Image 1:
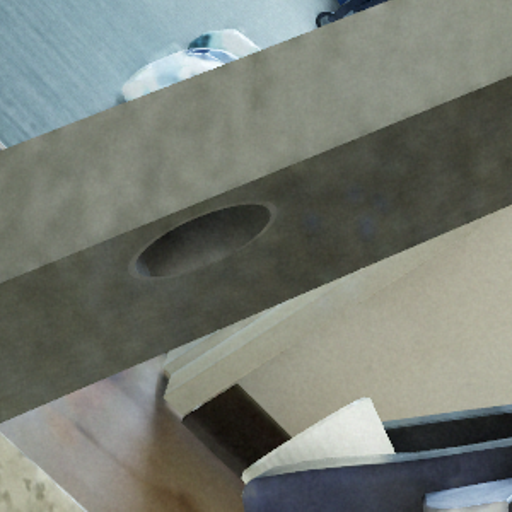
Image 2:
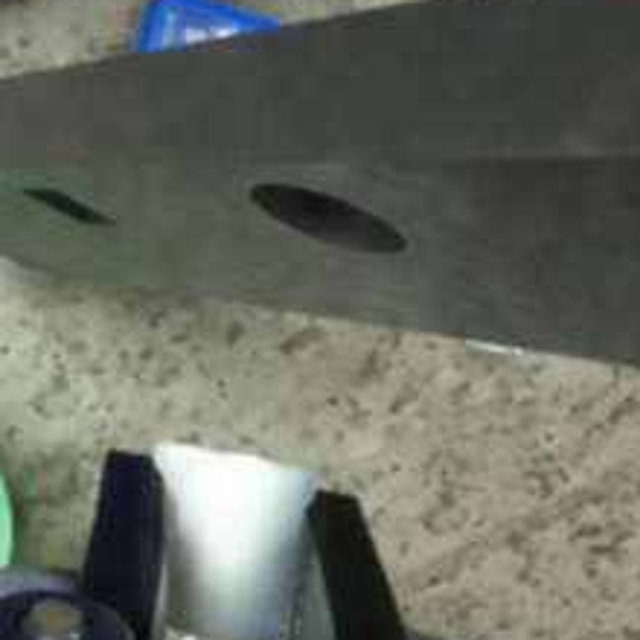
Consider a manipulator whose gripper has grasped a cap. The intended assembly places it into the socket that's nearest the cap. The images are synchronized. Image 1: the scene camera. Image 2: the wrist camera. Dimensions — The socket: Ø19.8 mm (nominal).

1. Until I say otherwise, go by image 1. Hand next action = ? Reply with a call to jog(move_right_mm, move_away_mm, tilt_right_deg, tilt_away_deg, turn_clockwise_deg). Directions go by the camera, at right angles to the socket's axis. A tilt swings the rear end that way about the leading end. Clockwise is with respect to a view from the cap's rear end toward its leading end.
jog(-2.1, 1.6, -7, -8, 0)
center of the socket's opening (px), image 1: (203, 241)
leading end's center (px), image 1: (304, 434)
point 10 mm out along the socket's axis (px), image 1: (231, 306)
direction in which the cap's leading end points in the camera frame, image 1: [-0.52, -0.83, 0.22]
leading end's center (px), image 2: (237, 456)
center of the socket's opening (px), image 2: (327, 220)
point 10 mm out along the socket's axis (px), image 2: (297, 298)
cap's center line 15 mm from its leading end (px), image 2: (214, 589)
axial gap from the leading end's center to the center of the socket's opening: 30 mm
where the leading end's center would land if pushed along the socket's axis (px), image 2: (329, 215)
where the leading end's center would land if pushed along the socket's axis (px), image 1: (216, 231)
